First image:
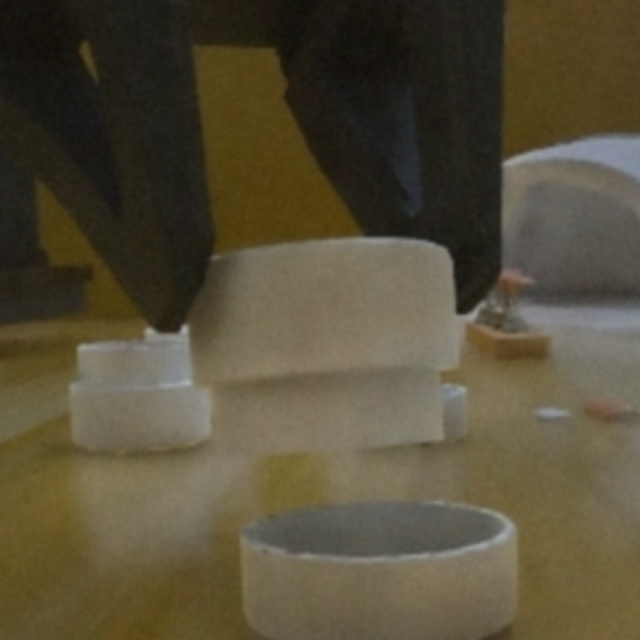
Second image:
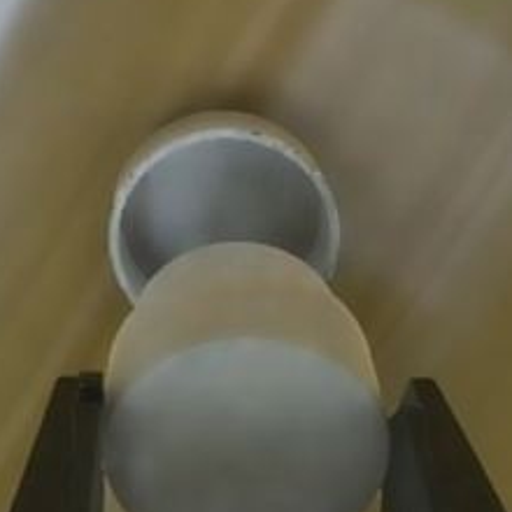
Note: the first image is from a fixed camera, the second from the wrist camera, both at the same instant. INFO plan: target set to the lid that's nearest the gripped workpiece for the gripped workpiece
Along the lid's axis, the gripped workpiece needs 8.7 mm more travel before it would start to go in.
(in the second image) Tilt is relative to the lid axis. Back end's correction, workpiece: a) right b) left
a
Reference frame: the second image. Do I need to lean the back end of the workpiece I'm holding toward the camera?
Yes.
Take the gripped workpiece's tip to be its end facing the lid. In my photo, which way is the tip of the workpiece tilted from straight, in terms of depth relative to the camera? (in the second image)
Toward the camera
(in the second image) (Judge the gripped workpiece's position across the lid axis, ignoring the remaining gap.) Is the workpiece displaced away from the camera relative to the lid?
Yes
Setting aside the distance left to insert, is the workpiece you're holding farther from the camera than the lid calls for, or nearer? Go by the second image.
Farther
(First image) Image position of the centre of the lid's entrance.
[377, 526]
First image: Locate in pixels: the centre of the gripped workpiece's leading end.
[330, 448]
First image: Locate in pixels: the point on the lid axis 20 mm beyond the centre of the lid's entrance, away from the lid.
[372, 363]
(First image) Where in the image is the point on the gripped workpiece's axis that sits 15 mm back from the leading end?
[322, 330]
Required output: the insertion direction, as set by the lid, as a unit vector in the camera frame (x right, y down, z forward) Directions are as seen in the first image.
[0.04, 0.98, 0.19]
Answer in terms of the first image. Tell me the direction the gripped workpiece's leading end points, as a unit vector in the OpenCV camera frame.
[0.07, 1.00, 0.06]
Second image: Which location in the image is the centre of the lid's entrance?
[224, 240]
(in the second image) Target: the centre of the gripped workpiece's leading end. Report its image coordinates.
[235, 332]
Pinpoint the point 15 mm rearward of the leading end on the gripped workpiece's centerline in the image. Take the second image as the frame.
[241, 406]
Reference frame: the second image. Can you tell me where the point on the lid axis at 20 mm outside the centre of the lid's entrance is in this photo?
[234, 304]
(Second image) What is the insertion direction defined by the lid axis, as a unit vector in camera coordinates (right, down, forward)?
[-0.01, -0.24, 0.97]
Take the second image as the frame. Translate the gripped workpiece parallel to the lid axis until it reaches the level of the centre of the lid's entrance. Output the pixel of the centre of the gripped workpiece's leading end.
[231, 303]
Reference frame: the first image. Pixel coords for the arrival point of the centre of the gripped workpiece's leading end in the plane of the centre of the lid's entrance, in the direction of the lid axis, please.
[332, 514]
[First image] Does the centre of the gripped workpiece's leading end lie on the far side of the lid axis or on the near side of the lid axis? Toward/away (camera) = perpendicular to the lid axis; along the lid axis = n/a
Far side
